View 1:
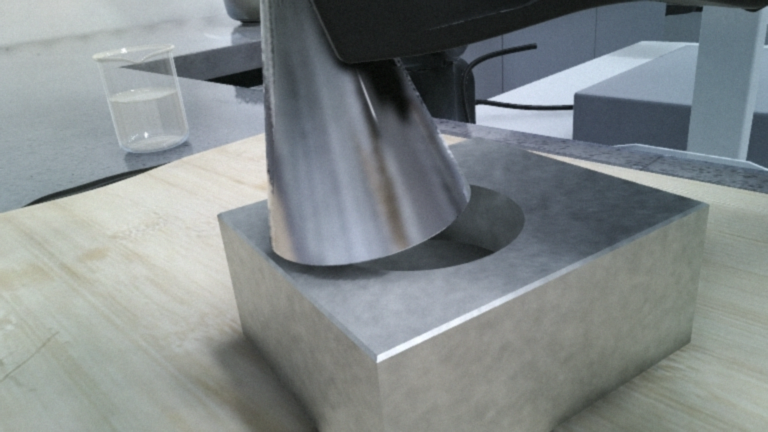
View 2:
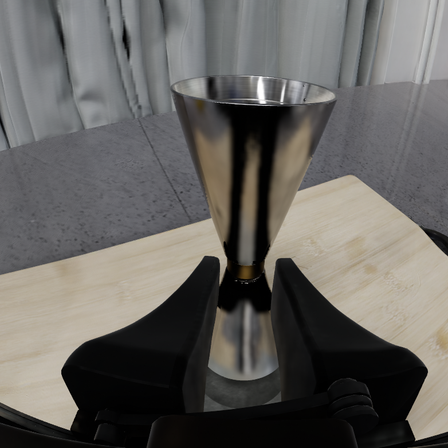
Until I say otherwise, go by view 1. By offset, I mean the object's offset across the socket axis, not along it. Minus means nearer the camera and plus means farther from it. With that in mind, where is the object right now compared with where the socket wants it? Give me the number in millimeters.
-2.0 mm
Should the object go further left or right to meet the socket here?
right
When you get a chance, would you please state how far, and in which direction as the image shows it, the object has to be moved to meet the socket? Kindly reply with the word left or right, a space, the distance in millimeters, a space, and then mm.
right 9.8 mm
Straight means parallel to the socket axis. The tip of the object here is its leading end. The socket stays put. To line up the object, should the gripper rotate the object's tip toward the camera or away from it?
Rotate the tip 1.6° toward the camera.
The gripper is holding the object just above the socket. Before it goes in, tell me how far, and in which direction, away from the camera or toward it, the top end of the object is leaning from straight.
1.6 degrees, toward the camera
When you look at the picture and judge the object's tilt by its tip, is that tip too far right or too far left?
The tip is too far right.
